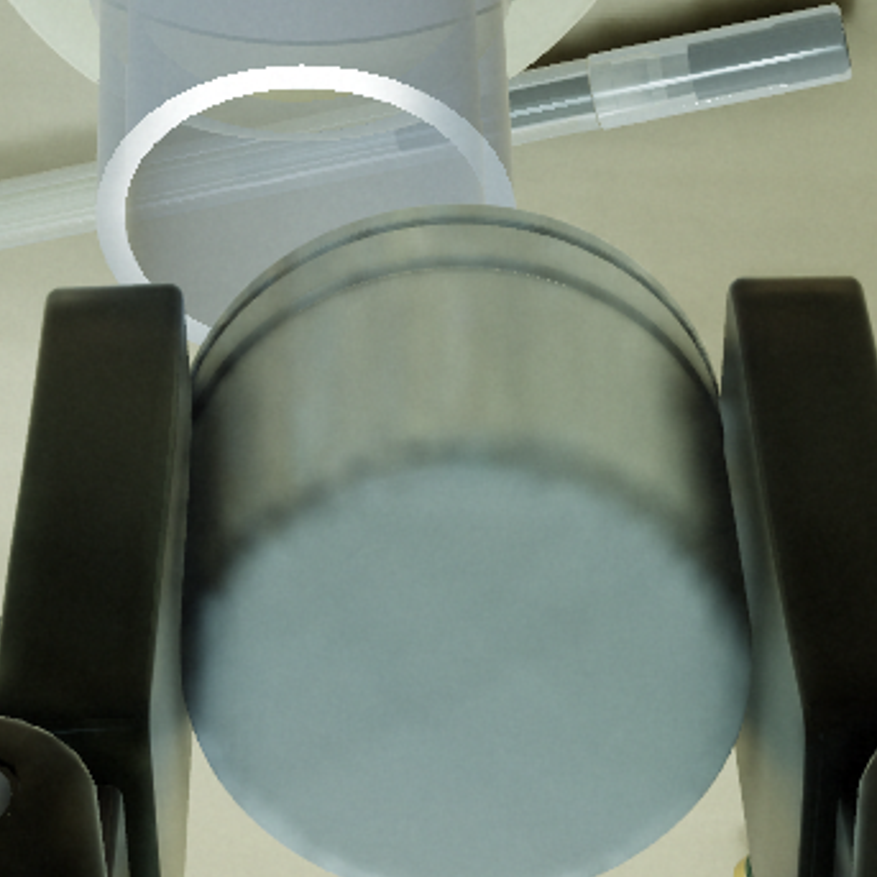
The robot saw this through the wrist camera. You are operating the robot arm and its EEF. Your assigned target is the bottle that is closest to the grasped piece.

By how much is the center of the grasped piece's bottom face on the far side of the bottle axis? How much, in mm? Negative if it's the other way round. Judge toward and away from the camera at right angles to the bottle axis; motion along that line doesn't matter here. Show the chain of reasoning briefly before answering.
Leading end at (446,440), bottle at (307,225)
Gap along the axis ≈ 11.5 mm
Pushed straight on, it lands at (441,297)
Its miss has a component of 74.7 px to the far side
Scale that way ≈ 11.86 px/mm
Offset = 74.7 / 11.86 = 6.3 mm
So: 6.3

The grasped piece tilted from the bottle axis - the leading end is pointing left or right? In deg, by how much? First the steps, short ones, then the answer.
Leading end at (446,440)
20 mm back along its center line: (453,638)
If it were straight, that would be at (456,723)
The difference has a component of 3.1 px left
At about 19.09 px/mm, that's 3.1 / 19.09 = 0.2 mm
Its tail end leans asin(0.2 / 20) = 1° that way, so its leading end points right
So: right, 1°

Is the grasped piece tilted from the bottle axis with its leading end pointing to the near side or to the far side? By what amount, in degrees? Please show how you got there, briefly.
If it were straight, the grasped piece would be seen about 49° from end-on
It's seen about 31° from end-on
Its tail end leans 49 - 31 = 18° to the near side, so its leading end points to the far side
So: far side, 18°

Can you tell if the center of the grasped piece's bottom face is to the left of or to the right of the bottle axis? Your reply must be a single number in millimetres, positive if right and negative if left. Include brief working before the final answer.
Leading end at (446,440), bottle at (307,225)
Gap along the axis ≈ 11.5 mm
Pushed straight on, it lands at (441,297)
Its miss has a component of 133.0 px right
Scale that way ≈ 16.81 px/mm
Offset = 133.0 / 16.81 = 7.9 mm
So: 7.9
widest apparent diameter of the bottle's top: 423 px
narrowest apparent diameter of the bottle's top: 300 px
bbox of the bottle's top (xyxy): [97, 66, 519, 367]
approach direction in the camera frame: [0.02, -0.73, 0.68]
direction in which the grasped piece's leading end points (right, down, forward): [0.04, -0.49, 0.87]
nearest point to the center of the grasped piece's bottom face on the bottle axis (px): (306,368)
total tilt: 18°
